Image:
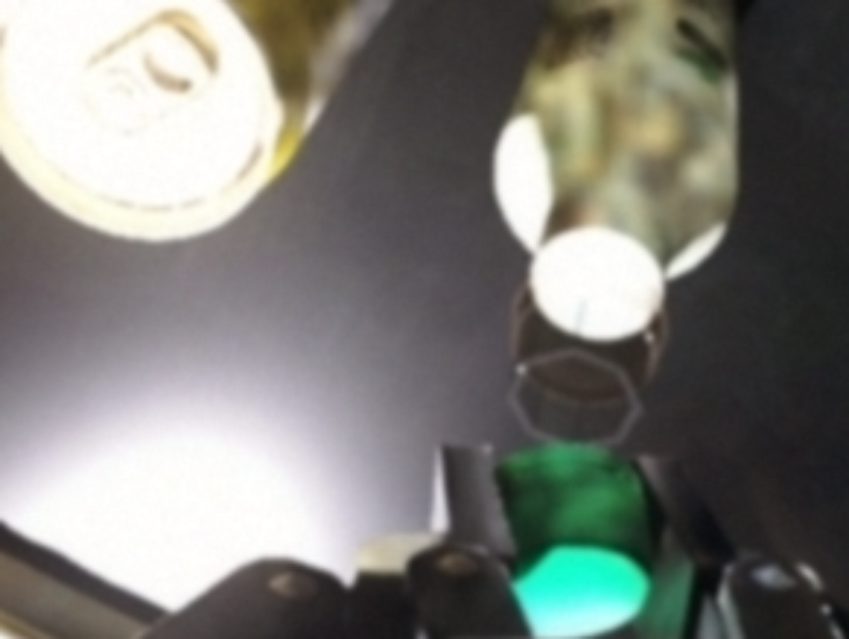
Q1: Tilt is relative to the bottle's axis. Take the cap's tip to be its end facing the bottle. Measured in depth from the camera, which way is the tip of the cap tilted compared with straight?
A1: Toward the camera
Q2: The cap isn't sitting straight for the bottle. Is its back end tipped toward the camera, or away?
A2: Away
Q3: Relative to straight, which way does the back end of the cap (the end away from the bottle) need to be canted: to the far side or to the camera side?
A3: Camera side
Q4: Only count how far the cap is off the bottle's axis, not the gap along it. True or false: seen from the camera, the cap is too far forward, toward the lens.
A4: False
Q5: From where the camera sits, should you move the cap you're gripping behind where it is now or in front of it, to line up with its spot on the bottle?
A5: In front
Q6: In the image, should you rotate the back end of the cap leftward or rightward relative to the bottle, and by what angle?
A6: Leftward, 13°
